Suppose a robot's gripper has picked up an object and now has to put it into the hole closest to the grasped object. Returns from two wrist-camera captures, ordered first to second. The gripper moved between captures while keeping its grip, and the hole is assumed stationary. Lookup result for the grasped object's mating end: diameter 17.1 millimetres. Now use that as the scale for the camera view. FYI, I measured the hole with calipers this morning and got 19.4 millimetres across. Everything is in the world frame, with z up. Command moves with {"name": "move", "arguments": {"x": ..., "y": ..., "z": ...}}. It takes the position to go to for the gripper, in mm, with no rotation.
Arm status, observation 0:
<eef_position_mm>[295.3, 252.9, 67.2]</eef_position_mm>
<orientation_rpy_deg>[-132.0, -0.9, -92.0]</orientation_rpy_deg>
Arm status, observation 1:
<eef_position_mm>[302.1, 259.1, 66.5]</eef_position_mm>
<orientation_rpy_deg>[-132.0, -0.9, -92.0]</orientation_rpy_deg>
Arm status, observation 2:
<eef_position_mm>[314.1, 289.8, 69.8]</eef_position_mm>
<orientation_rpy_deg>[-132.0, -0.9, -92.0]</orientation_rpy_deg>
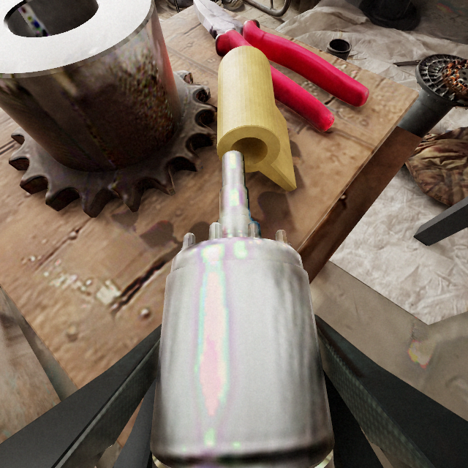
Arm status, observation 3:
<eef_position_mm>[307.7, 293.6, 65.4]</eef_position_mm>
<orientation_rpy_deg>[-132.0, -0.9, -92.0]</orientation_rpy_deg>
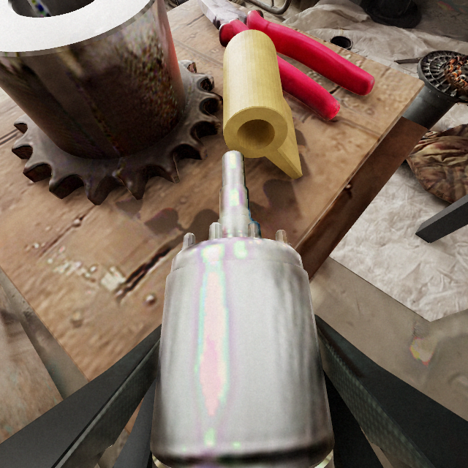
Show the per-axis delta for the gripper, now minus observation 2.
[-6.4, 3.8, -4.4]
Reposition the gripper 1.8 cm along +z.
{"name": "move", "arguments": {"x": 307.7, "y": 293.6, "z": 83.4}}
